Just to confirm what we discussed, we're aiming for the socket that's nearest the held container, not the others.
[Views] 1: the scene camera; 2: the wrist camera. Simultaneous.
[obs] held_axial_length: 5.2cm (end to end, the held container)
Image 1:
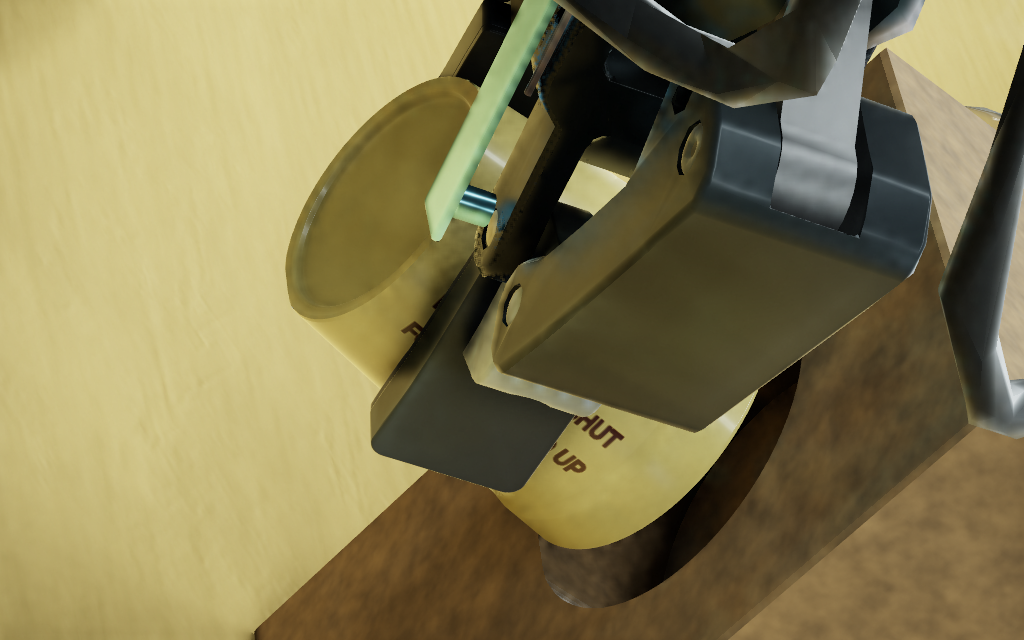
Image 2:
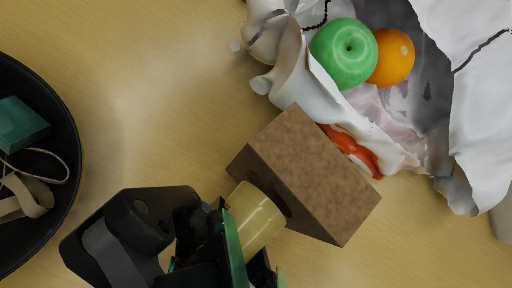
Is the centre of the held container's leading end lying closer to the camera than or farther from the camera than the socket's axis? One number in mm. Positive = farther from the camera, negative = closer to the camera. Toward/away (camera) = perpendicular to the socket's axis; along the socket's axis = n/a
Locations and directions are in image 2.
-3.8
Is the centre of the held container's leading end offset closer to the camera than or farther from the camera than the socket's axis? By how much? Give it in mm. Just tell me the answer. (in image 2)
closer, 3.8 mm
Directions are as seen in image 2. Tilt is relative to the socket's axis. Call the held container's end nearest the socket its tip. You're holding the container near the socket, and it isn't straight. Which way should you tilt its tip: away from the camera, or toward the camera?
toward
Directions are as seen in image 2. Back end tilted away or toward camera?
toward
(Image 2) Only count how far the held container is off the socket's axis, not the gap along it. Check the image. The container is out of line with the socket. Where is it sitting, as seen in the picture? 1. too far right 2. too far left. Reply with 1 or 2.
1
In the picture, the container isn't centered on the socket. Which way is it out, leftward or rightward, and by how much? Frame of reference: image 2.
Rightward, 2.6 mm
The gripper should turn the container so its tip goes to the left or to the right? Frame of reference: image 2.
So the tip goes to the right.
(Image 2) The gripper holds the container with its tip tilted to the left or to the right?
The tip is tilted to the left.
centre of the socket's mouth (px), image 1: (666, 439)
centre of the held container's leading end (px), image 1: (647, 401)
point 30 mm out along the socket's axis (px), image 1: (506, 333)
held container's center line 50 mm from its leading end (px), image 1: (386, 210)
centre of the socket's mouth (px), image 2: (267, 193)
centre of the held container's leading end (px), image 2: (263, 202)
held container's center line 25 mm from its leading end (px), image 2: (239, 228)
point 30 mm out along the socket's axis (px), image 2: (239, 221)
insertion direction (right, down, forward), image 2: [0.71, -0.63, 0.30]
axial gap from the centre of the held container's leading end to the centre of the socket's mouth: 8.0 mm
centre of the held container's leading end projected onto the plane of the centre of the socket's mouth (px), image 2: (270, 195)
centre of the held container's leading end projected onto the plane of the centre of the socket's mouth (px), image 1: (689, 429)
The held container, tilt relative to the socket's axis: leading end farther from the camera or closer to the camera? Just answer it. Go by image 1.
farther
